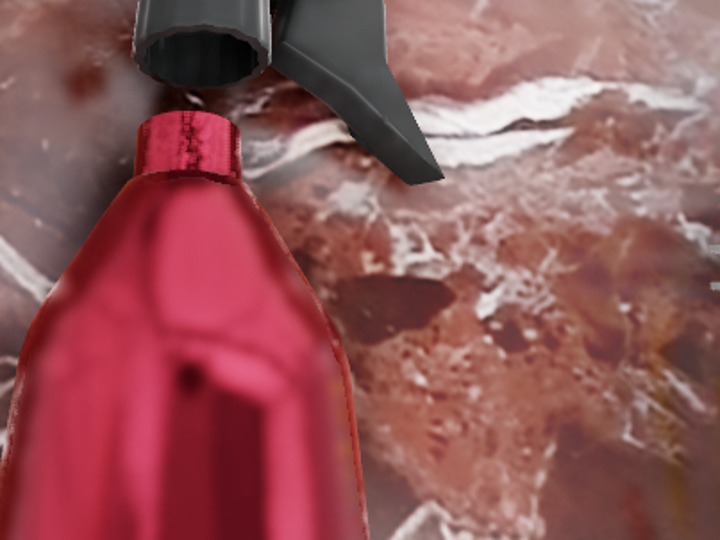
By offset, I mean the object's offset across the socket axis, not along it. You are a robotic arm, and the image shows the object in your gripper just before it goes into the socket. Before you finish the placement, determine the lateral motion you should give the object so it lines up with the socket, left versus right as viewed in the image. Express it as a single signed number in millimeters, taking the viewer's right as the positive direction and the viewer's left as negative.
+2 mm
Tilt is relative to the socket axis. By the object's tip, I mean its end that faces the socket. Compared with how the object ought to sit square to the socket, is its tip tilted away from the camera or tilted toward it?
Away from the camera
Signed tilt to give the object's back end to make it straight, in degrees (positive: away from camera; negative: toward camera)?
+9°
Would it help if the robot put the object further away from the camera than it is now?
No
